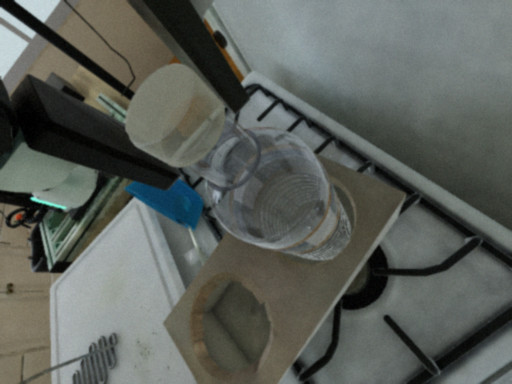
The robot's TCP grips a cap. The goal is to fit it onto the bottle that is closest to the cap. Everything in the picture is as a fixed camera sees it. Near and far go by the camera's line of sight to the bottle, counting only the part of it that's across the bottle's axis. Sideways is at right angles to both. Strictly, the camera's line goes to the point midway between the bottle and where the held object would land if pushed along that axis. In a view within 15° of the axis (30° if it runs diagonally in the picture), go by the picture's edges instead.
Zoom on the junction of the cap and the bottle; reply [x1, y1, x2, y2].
[140, 70, 260, 190]
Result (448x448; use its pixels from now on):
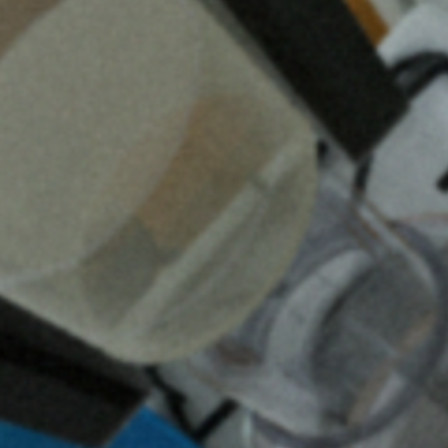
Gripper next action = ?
Swing the cap's rear end 4° away from the camera, pivoting on its leading end. Then guide it straight on.
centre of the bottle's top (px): (275, 282)
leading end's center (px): (184, 217)
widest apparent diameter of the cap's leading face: 314 px
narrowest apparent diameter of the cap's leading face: 209 px
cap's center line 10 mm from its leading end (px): (96, 149)
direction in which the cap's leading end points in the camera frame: [0.42, 0.26, 0.87]
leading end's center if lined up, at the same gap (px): (192, 215)
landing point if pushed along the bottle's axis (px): (268, 283)
